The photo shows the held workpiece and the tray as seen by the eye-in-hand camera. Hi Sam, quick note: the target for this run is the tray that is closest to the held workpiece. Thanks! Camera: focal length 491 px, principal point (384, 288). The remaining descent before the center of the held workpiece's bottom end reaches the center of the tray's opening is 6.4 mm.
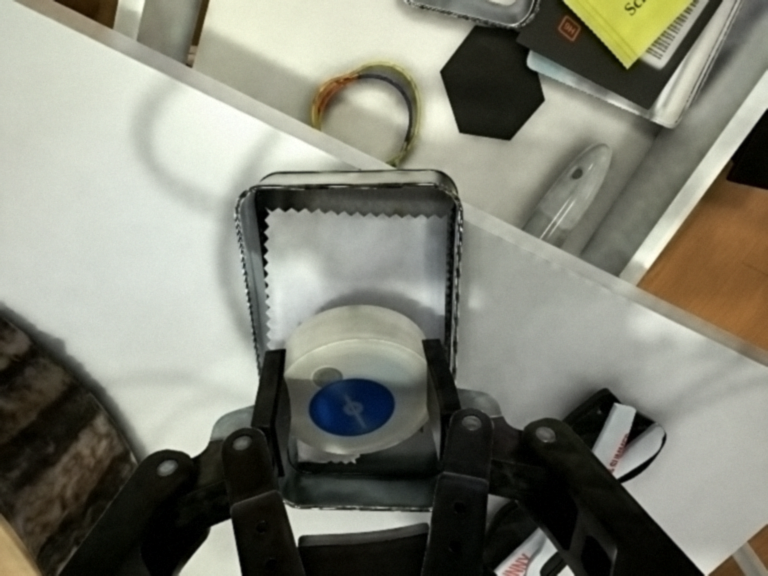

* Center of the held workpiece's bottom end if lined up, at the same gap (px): (353, 382)
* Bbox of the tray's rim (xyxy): [233, 187, 460, 511]
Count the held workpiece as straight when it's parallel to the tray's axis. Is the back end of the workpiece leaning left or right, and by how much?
Right, 11°
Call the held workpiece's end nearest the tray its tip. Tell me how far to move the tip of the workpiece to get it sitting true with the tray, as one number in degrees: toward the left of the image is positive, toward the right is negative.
-11°
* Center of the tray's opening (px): (355, 373)
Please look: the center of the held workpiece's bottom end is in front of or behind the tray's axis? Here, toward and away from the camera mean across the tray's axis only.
In front
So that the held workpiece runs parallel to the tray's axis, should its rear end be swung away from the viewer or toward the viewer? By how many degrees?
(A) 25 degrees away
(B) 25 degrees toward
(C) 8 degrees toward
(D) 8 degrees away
C
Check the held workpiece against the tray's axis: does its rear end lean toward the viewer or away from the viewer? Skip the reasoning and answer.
Away
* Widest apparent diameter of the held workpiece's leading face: 149 px
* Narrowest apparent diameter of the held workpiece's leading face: 110 px
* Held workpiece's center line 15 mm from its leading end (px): (358, 391)
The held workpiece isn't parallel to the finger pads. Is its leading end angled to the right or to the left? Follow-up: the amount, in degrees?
1 degree left
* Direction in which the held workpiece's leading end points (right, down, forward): [-0.10, -0.55, 0.83]
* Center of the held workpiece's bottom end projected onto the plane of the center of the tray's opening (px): (357, 354)
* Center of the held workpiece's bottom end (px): (356, 363)
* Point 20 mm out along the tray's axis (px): (349, 404)
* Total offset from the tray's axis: 9.0 mm
